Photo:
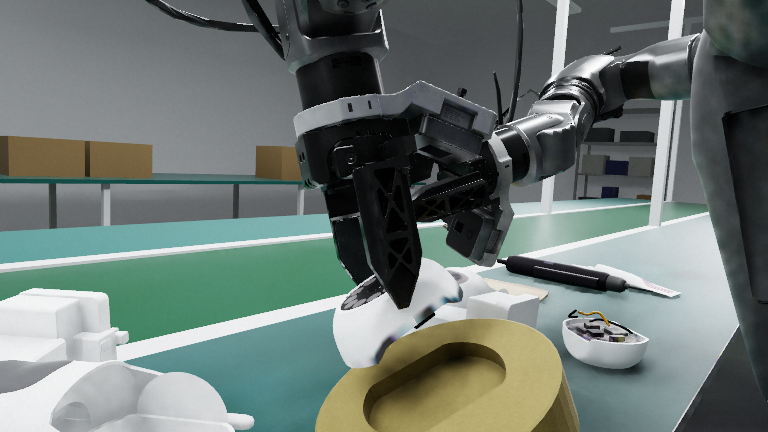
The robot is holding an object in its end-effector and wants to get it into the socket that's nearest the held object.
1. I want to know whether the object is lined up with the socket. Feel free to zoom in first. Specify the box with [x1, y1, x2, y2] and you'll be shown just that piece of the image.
[240, 102, 570, 432]
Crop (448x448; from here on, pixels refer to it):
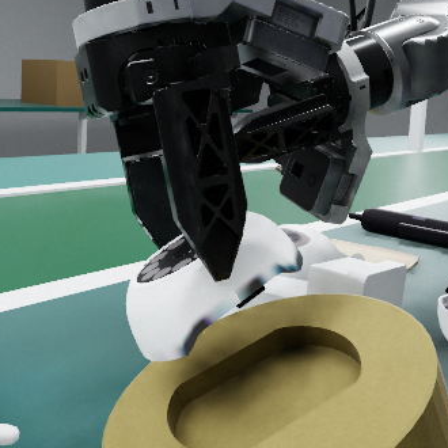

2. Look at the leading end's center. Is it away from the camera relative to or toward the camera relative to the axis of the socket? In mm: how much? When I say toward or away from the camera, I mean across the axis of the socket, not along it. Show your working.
Leading end at [222, 302], socket at [261, 383]
Gap along the axis ≈ 27.1 mm
Pushed straight in, it lands at [242, 354]
Its miss has a component of 34.0 px away from the camera
Scale that way ≈ 1.23 px/mm
Offset = 34.0 / 1.23 = 27.6 mm
So: 27.6 mm away

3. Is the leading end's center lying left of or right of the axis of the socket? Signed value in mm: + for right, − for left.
-3.4

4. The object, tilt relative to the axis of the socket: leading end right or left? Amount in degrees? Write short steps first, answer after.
Leading end at [222, 302]
20 mm back along its center line: [199, 264]
If it were straight, that would be at [207, 262]
The difference has a component of 8.3 px left
At about 2.29 px/mm, that's 8.3 / 2.29 = 3.6 mm
Its tail end leans asin(3.6 / 20) = 10° that way, so its leading end points right
So: 10° right

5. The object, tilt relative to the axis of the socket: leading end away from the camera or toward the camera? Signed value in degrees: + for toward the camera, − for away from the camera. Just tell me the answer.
6

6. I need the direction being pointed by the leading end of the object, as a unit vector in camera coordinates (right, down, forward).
[0.51, 0.85, 0.12]

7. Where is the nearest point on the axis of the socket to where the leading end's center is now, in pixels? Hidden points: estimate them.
[240, 327]
